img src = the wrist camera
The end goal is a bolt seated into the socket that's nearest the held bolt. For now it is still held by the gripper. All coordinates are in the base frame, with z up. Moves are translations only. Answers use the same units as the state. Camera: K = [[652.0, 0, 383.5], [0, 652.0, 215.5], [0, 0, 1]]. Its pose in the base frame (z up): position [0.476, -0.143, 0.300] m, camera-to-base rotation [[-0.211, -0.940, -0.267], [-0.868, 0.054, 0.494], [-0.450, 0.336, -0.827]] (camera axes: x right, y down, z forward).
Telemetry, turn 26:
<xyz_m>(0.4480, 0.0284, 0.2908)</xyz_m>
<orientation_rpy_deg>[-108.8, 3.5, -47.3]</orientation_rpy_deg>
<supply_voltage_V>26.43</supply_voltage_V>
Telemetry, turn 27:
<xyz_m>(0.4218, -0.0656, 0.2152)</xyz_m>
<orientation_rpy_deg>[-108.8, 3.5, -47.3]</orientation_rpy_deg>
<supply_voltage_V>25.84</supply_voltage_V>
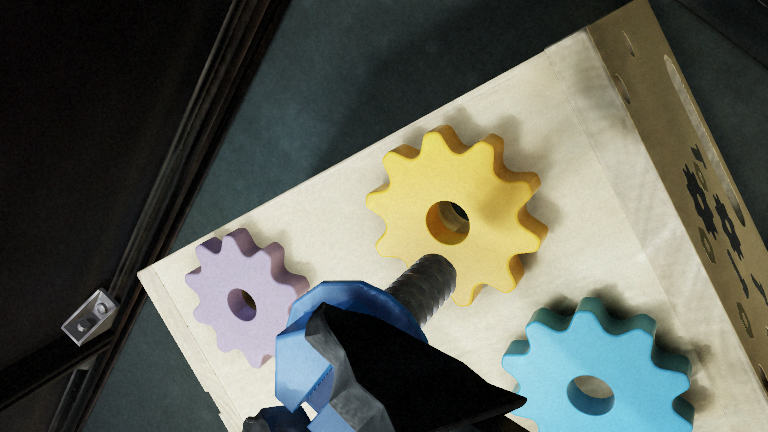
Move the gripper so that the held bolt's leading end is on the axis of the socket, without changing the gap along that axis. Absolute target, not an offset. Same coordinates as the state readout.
(0.4291, -0.0628, 0.2152)
